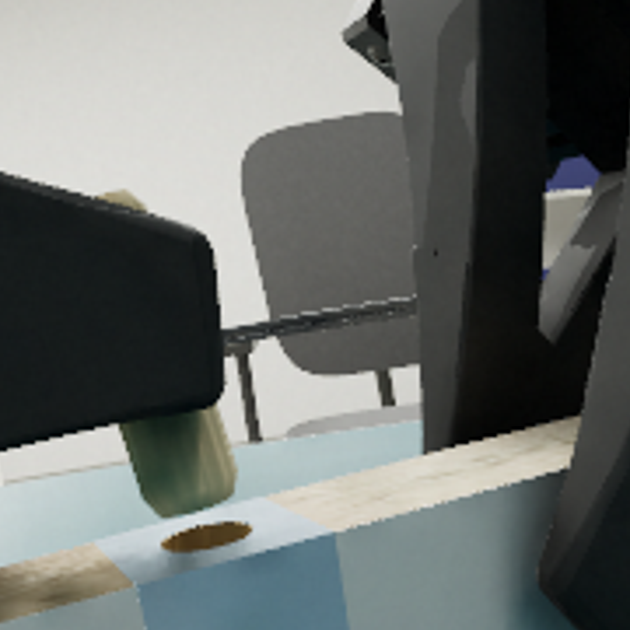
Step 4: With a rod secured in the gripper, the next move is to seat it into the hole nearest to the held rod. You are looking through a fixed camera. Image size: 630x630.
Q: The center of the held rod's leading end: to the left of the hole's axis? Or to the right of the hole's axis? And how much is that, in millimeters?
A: 0.4 mm left
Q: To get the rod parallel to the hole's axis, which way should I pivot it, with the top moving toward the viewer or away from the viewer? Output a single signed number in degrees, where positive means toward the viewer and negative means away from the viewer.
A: 1
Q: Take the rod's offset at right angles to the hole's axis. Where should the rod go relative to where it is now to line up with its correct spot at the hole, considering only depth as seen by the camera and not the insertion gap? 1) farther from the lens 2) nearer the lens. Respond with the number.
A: 1
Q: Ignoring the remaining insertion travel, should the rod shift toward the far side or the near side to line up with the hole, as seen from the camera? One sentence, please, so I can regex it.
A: It should shift toward the far side.
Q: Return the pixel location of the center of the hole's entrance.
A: (206, 536)
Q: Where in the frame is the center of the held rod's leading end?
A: (195, 503)
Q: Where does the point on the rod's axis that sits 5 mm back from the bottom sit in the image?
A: (176, 443)
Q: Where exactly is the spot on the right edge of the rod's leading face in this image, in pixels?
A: (243, 489)
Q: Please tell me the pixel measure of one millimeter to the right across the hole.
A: 11.7
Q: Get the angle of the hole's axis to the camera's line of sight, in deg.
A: 75
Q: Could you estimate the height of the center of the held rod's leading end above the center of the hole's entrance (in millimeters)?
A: 3.8
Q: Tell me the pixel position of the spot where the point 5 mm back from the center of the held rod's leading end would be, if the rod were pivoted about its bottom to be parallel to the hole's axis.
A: (183, 442)
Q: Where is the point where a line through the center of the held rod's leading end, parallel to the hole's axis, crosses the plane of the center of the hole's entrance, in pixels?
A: (204, 549)
